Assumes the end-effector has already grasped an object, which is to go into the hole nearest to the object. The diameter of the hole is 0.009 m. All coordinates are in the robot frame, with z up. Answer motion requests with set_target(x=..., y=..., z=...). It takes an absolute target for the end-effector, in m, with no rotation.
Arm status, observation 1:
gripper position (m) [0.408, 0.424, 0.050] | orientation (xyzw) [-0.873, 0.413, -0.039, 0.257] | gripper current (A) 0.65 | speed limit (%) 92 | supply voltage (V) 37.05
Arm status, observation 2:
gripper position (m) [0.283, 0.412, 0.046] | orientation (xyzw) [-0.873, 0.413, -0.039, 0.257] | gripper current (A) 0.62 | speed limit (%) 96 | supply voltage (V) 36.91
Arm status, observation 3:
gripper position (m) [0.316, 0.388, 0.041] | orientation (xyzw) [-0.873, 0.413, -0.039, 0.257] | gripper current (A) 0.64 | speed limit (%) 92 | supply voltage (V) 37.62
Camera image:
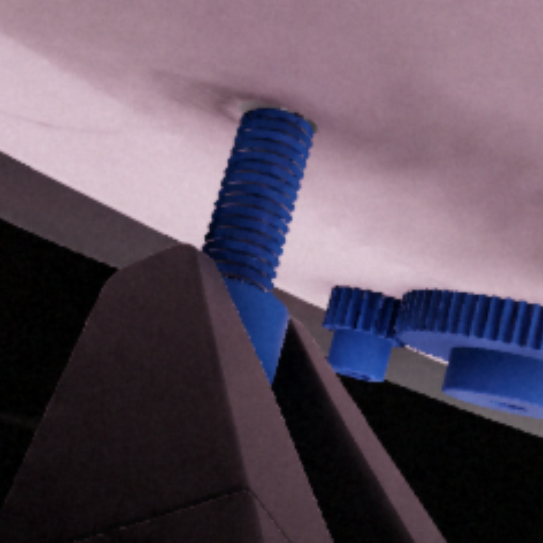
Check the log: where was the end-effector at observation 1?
[0.408, 0.424, 0.050]
